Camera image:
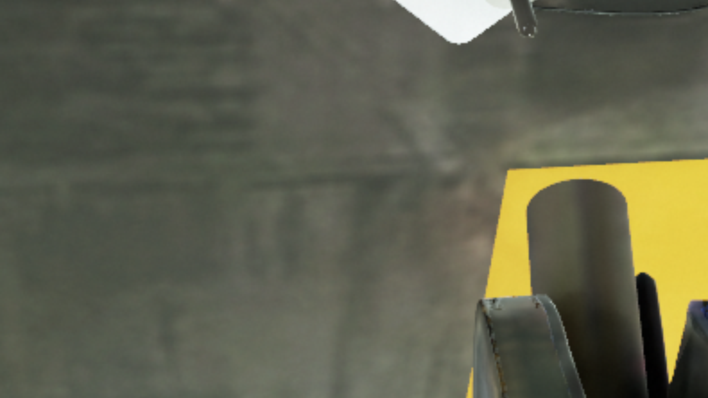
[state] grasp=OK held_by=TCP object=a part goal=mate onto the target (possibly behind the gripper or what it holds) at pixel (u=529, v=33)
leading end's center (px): [576, 207]
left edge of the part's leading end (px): [526, 216]
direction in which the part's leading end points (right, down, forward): [0.00, -0.84, 0.54]
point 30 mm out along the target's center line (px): [580, 187]
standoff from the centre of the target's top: 29.4 mm
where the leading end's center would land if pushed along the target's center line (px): [527, 56]
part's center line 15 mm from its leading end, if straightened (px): [605, 297]

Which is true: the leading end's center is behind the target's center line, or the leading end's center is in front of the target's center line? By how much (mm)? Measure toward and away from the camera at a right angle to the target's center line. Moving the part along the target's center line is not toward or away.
3.8 mm behind

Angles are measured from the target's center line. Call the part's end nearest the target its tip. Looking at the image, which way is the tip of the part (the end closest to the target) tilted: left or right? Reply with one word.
right

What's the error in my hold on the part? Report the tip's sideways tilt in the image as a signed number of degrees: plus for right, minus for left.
10°

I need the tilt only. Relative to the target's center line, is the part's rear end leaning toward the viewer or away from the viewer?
away

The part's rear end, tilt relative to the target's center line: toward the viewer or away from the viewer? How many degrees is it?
7° away
